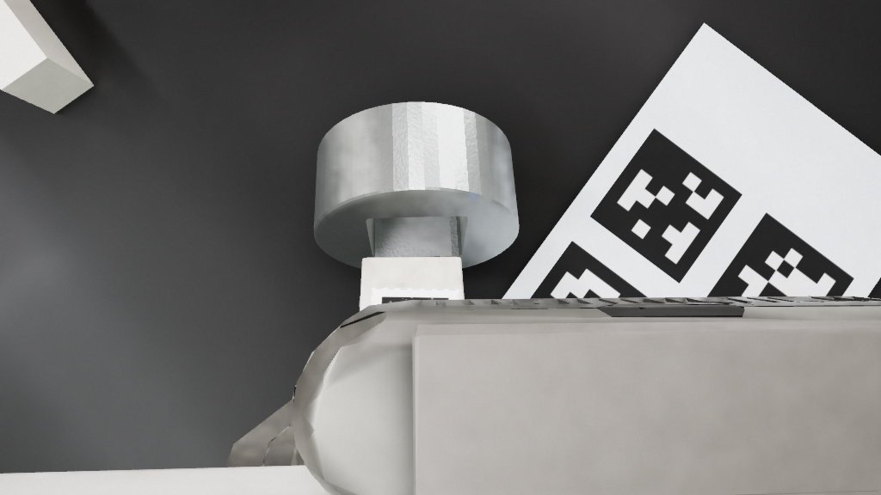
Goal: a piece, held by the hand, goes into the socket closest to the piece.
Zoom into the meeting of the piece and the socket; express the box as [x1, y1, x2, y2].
[280, 150, 520, 390]
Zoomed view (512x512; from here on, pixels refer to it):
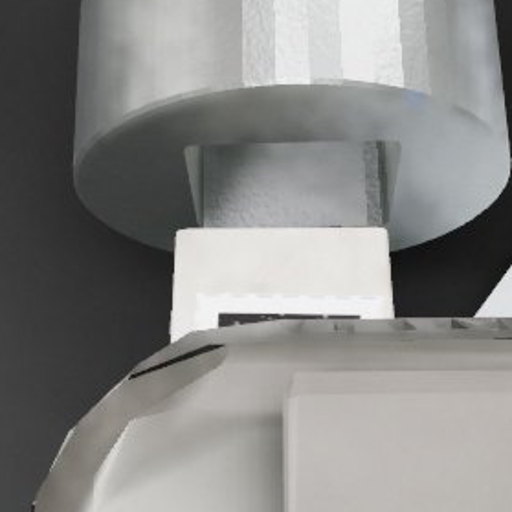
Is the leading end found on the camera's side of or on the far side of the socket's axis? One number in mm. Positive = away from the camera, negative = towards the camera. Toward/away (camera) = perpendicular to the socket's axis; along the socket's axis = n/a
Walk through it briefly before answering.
Leading end at (282, 283), socket at (293, 188)
Gap along the axis ≈ 18.7 mm
Pushed straight in, it lands at (279, 172)
Its miss has a component of 16.5 px towards the camera
Scale that way ≈ 2.63 px/mm
Offset = 16.5 / 2.63 = 6.3 mm
Final answer: -6.3
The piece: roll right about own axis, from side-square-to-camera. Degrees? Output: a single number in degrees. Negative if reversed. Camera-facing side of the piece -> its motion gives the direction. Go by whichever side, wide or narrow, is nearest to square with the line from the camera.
+1
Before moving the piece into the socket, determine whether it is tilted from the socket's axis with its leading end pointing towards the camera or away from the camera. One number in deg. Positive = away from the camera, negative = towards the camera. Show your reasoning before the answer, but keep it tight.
Leading end at (282, 283)
10 mm back along its center line: (282, 340)
If it were straight, that would be at (283, 347)
The difference has a component of 4.8 px towards the camera
At about 2.04 px/mm, that's 4.8 / 2.04 = 2.4 mm
Its back end leans asin(2.4 / 10) = 14° that way, so its leading end points away from the camera
Final answer: +14
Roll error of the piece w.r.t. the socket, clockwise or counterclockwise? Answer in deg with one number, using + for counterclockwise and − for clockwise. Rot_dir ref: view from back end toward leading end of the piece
-1
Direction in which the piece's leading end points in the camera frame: [-0.04, -0.79, 0.61]
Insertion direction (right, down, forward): [-0.04, -0.92, 0.40]
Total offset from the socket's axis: 6.7 mm
